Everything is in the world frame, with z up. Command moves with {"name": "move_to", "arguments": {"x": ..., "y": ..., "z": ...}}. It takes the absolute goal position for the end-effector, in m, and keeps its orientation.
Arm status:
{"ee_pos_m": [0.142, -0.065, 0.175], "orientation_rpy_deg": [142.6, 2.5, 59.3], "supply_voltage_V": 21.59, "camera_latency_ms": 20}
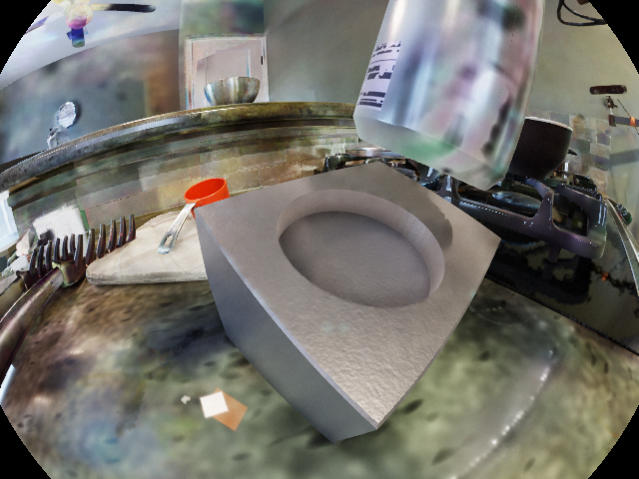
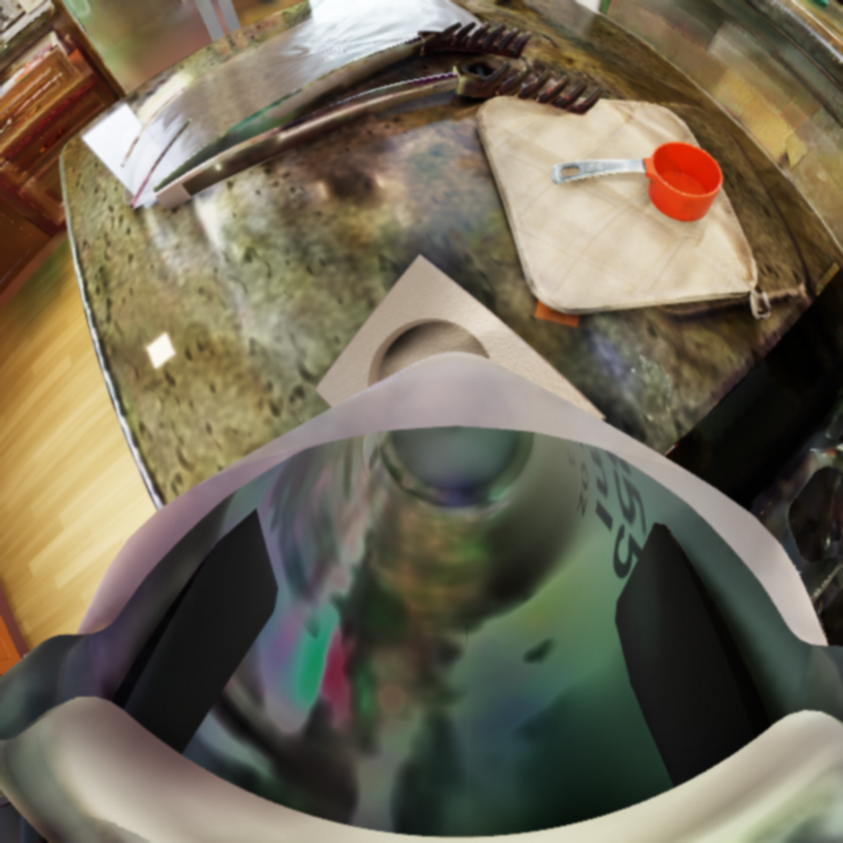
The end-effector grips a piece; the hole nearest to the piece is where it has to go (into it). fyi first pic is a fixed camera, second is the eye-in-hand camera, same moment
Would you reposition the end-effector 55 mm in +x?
{"name": "move_to", "arguments": {"x": 0.197, "y": -0.065, "z": 0.175}}

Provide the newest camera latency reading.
20 ms
